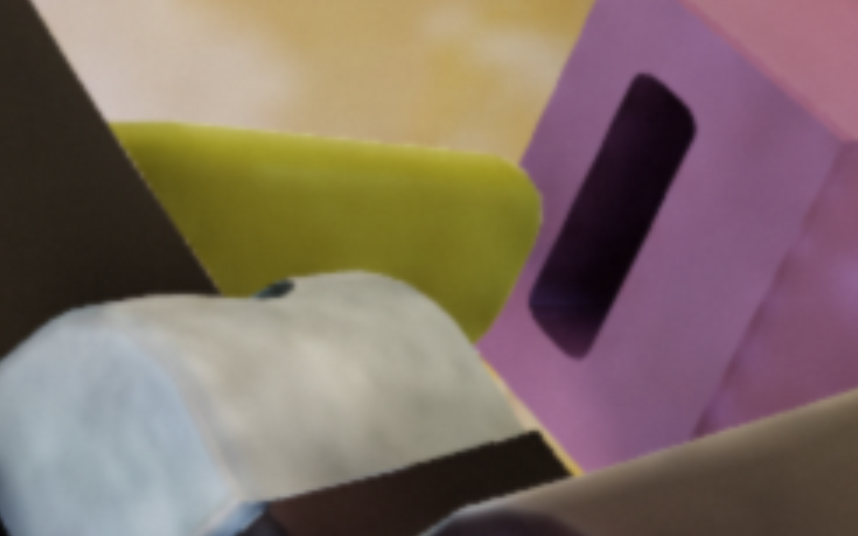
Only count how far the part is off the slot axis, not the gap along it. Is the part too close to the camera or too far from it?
Too close
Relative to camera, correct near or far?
Far
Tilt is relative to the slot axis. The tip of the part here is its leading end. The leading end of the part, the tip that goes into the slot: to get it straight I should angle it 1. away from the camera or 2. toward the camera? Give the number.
2
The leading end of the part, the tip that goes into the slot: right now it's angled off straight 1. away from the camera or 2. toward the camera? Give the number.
1
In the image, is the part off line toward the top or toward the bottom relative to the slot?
Toward the bottom
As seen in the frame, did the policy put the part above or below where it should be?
Below
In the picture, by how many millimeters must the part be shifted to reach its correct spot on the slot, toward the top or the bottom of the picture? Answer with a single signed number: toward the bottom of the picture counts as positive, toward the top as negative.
-3.1 mm
